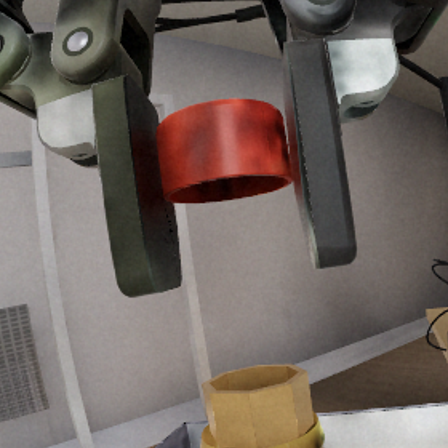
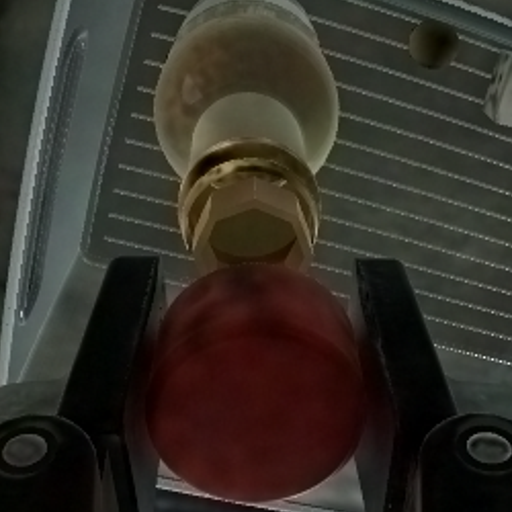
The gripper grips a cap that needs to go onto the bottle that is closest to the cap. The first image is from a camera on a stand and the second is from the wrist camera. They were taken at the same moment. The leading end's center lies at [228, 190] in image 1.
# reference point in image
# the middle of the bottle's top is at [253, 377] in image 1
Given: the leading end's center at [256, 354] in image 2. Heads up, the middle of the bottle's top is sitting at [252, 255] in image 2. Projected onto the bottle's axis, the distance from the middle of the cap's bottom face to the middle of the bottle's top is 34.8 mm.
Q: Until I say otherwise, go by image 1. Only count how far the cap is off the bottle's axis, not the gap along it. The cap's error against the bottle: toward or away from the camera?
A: Away

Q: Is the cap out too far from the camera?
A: Yes
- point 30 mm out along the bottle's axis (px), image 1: [229, 213]
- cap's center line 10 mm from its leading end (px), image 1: [222, 139]
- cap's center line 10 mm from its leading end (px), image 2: [257, 402]
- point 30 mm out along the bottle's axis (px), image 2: [254, 357]
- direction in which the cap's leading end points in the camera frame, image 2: [-0.06, -0.54, 0.84]
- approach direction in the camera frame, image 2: [-0.06, -0.54, 0.84]
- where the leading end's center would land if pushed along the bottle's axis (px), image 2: [252, 235]
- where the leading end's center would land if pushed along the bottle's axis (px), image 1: [254, 372]
